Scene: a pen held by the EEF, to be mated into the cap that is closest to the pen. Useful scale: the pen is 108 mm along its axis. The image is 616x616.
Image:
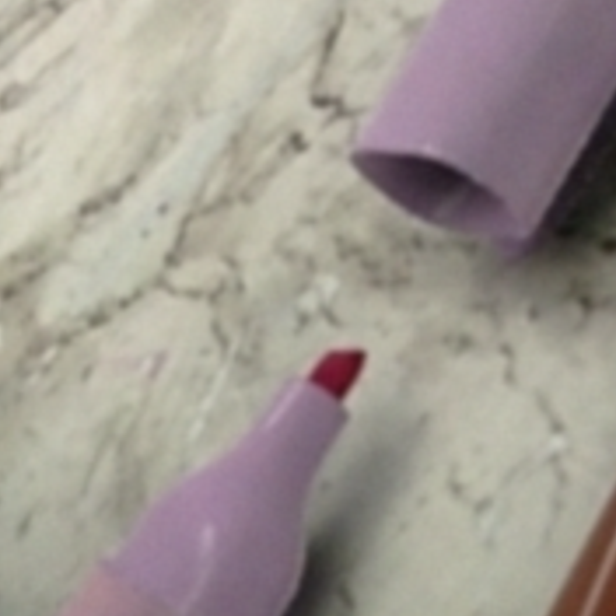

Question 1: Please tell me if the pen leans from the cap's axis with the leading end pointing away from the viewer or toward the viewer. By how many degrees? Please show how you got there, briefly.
If it were straight, the pen would be seen about 80° from end-on
It's seen about 78° from end-on
Its tail end leans 80 - 78 = 2° toward the viewer, so its leading end points away from the viewer
Final answer: 2 deg away
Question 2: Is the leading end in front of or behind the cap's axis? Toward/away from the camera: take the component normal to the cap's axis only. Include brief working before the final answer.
Leading end at (354,347), cap at (437,194)
Gap along the axis ≈ 16.1 mm
Pushed straight in, it lands at (436,209)
Its miss has a component of 13.0 px away from the viewer
Scale that way ≈ 2.78 px/mm
Offset = 13.0 / 2.78 = 4.7 mm
Final answer: behind
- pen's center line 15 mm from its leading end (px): (270,474)
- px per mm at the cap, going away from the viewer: 2.9
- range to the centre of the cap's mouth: 17.6 cm
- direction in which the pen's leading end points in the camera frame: [0.53, -0.84, 0.14]
